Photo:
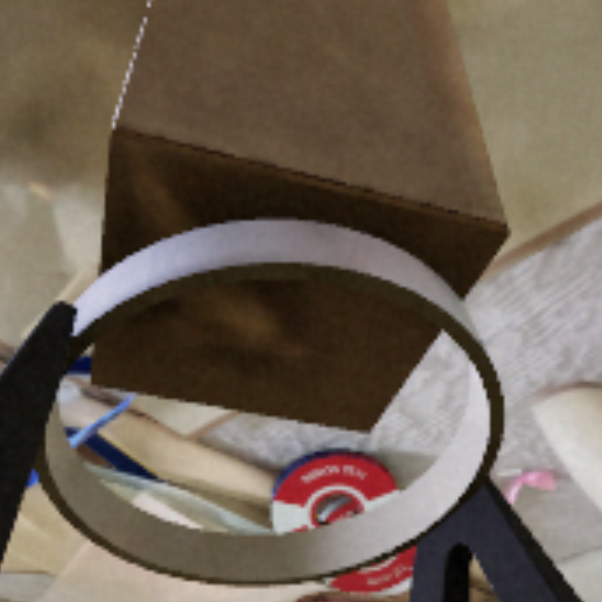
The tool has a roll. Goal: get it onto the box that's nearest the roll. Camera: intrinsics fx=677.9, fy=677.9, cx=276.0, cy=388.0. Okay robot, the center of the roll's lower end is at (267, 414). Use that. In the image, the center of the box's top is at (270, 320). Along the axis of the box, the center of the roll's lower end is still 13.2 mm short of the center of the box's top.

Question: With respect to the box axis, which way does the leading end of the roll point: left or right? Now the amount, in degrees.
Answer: left, 5 degrees
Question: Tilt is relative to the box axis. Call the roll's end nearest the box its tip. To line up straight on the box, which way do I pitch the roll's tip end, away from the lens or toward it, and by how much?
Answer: Toward the lens, 11°
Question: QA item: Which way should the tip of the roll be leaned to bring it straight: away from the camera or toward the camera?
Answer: The tip should be leaned 11° toward the camera.
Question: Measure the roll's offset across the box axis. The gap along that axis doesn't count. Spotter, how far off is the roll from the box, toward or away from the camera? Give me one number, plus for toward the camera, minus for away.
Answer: -11 mm
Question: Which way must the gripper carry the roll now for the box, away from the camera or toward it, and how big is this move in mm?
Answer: Toward the camera, 11 mm.
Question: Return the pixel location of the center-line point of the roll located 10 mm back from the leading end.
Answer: (270, 455)
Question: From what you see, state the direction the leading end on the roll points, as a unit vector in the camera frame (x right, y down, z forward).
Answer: [-0.06, -0.68, 0.73]
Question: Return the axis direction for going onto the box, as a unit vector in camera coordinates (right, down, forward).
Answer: [0.03, -0.80, 0.60]
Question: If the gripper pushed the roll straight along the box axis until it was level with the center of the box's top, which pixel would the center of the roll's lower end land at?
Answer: (269, 359)
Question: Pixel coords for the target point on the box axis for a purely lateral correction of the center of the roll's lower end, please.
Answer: (268, 377)
